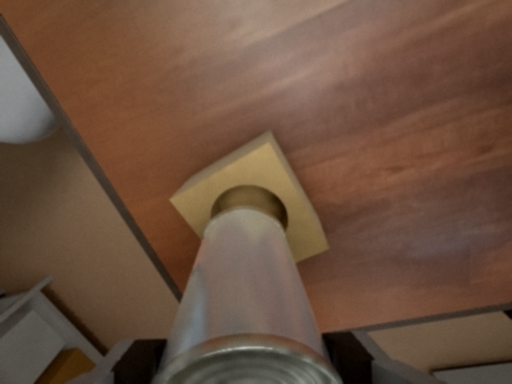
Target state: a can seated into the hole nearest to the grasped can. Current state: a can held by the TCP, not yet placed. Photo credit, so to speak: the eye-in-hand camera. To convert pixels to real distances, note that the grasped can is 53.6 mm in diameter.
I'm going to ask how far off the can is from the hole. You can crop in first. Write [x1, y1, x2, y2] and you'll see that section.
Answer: [110, 94, 400, 384]
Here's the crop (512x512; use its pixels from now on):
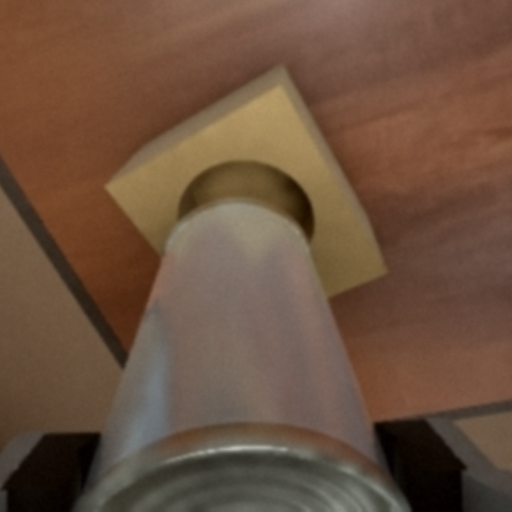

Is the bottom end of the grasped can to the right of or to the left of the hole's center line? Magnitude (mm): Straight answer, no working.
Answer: 0 mm

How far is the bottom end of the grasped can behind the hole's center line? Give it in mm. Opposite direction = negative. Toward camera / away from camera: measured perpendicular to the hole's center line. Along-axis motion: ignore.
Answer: 0

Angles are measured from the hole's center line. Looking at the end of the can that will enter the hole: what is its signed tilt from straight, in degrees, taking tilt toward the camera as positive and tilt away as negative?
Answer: -7.7°

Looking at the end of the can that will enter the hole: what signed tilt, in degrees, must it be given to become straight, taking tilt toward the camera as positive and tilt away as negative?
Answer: 7.7°

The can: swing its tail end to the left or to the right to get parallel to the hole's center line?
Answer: left

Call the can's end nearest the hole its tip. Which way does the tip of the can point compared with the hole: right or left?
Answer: Left
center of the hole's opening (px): (245, 223)
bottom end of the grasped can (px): (237, 266)
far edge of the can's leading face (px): (227, 329)
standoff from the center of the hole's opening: 30 mm
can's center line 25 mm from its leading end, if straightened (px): (228, 318)
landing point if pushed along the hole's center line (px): (245, 223)
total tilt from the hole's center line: 9.6 degrees
